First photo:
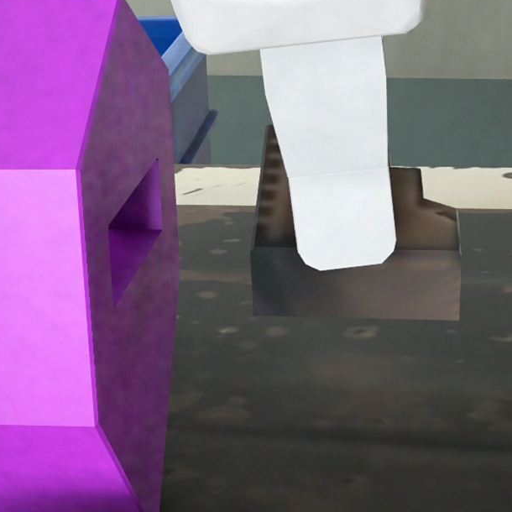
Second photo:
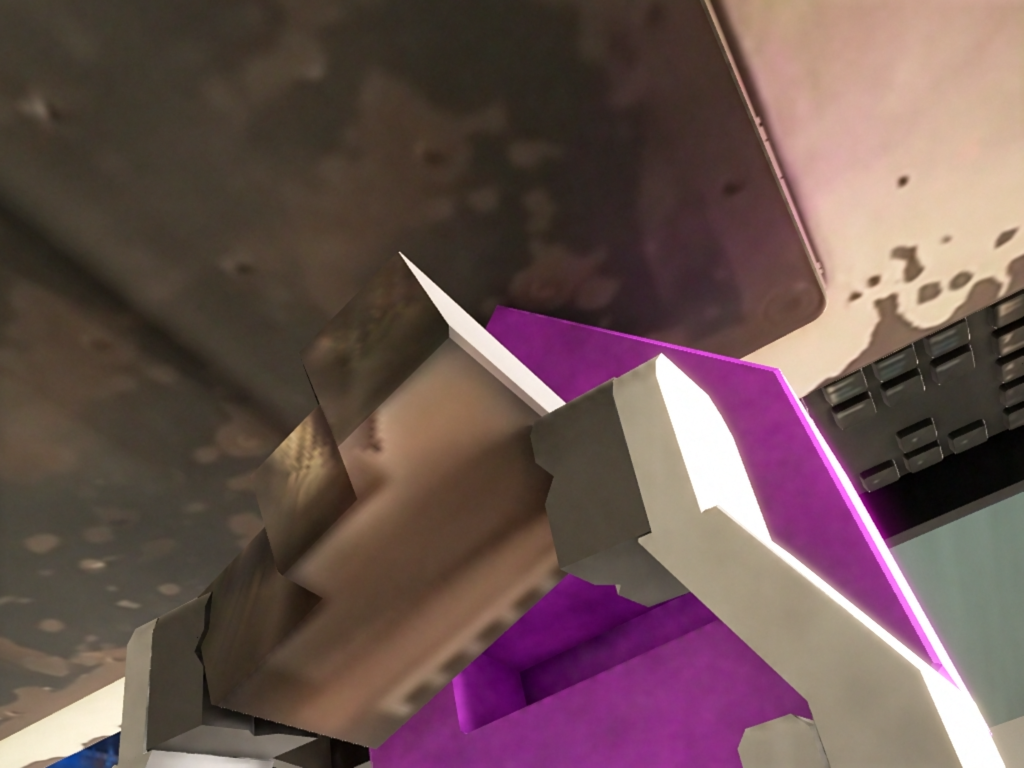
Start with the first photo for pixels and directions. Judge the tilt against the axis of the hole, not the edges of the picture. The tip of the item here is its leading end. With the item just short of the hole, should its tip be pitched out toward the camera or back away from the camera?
Back away from the camera
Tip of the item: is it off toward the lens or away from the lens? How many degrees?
Toward the lens, 3°
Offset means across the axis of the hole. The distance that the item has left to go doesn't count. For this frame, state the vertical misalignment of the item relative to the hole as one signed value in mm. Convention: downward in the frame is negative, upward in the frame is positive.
+2.9 mm
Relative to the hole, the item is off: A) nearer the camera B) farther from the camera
B
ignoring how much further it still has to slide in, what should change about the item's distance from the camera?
make it closer
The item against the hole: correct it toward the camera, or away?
toward the camera
